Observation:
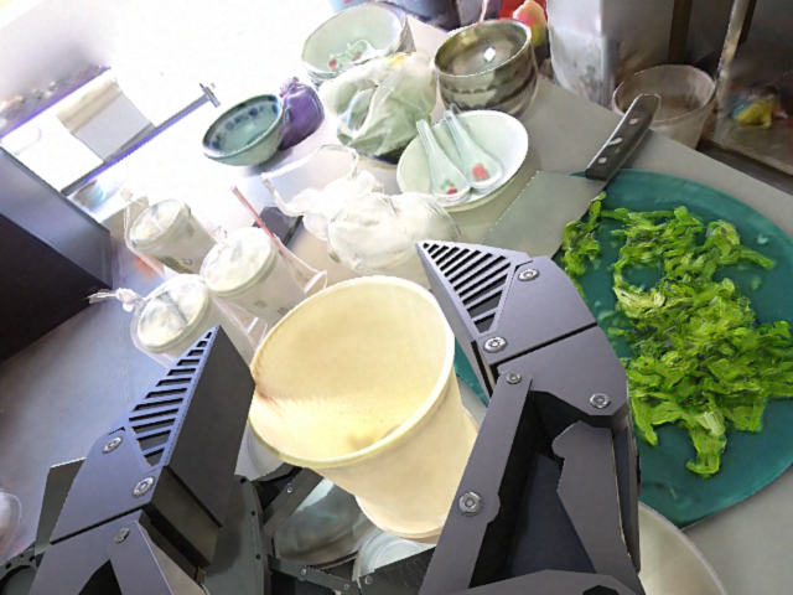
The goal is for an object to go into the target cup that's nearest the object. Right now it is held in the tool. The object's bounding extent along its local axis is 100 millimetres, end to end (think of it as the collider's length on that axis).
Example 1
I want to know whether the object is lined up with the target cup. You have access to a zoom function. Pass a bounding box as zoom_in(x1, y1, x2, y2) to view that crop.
zoom_in(240, 265, 570, 595)
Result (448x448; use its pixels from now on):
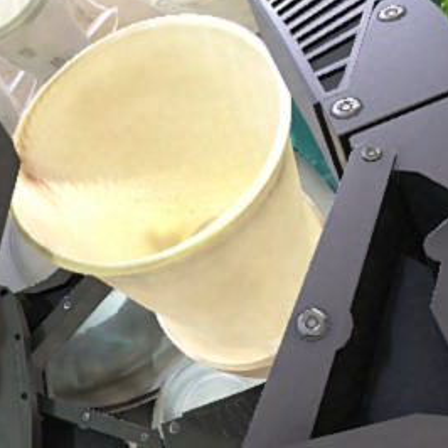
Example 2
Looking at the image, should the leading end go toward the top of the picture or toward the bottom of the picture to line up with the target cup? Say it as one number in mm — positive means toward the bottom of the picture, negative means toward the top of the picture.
-10.7
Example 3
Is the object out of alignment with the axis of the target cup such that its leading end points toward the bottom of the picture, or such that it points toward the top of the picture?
Down
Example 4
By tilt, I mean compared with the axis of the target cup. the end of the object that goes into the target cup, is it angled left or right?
left
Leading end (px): (244, 274)
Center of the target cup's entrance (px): (236, 261)
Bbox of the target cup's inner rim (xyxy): [152, 173, 327, 363]
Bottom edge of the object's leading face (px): (243, 349)
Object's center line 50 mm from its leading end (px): (201, 211)
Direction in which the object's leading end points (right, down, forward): [0.31, 0.66, 0.69]
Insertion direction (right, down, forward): [0.35, 0.54, 0.77]
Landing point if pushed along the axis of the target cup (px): (259, 286)
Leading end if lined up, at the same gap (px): (220, 248)
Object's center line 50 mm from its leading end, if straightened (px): (195, 235)
